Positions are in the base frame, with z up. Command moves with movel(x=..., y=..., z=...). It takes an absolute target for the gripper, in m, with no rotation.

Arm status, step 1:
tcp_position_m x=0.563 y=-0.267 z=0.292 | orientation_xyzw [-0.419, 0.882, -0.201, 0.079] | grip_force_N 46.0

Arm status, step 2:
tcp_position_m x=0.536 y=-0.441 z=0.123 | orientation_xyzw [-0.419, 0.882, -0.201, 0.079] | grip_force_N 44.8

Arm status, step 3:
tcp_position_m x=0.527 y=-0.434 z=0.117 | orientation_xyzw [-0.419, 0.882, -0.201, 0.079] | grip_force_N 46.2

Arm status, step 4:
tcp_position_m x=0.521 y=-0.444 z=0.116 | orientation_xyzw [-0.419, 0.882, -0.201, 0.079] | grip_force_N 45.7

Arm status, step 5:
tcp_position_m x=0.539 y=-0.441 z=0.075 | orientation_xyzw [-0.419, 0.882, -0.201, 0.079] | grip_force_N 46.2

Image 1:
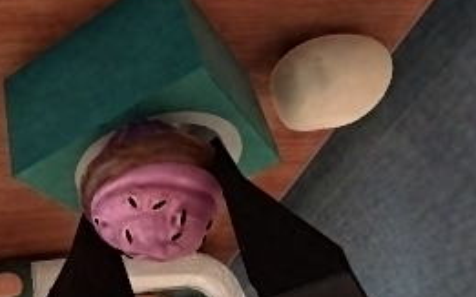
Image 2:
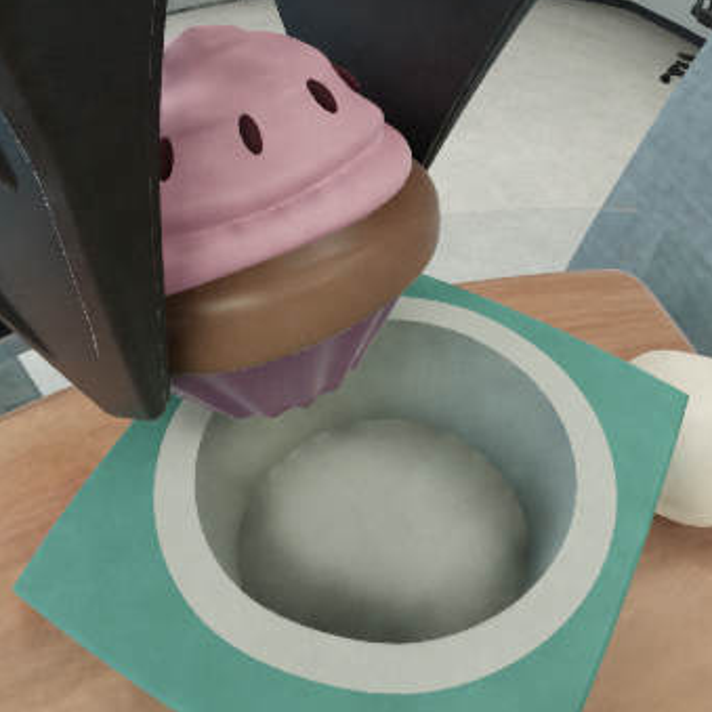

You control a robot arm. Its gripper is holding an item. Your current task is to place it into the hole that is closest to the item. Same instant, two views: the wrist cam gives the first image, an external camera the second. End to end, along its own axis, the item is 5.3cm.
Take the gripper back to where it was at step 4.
movel(x=0.521, y=-0.444, z=0.116)
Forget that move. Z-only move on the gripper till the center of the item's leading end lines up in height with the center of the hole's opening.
movel(x=0.539, y=-0.441, z=0.072)
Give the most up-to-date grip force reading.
46.2 N
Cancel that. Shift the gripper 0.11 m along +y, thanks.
movel(x=0.539, y=-0.331, z=0.075)
